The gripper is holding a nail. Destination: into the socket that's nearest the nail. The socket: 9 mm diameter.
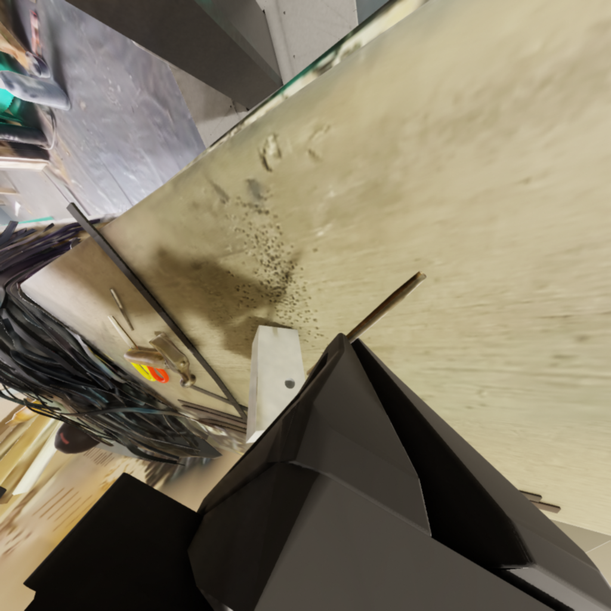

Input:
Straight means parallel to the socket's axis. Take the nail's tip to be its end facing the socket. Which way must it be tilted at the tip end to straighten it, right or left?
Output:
right

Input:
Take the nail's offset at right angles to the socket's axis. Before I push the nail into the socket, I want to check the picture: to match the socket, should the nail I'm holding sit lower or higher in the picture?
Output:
higher

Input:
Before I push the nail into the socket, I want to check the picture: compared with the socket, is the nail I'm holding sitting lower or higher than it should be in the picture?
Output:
lower

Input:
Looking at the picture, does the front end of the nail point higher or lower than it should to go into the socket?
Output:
higher

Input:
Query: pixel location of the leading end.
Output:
[309, 374]

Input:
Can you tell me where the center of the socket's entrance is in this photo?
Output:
[289, 383]

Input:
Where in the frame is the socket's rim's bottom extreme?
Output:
[289, 388]

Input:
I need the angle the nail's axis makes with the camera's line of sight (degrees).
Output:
34°

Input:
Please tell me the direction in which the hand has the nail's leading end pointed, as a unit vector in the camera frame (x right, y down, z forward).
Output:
[-0.42, 0.63, 0.65]

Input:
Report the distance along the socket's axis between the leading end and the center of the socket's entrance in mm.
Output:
31.5 mm

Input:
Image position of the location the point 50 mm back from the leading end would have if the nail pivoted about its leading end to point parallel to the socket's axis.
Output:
[345, 332]

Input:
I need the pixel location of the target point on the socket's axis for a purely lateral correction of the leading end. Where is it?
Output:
[303, 365]

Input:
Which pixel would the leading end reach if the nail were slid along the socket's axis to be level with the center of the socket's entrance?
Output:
[294, 391]

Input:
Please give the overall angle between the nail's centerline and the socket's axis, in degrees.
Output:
4°
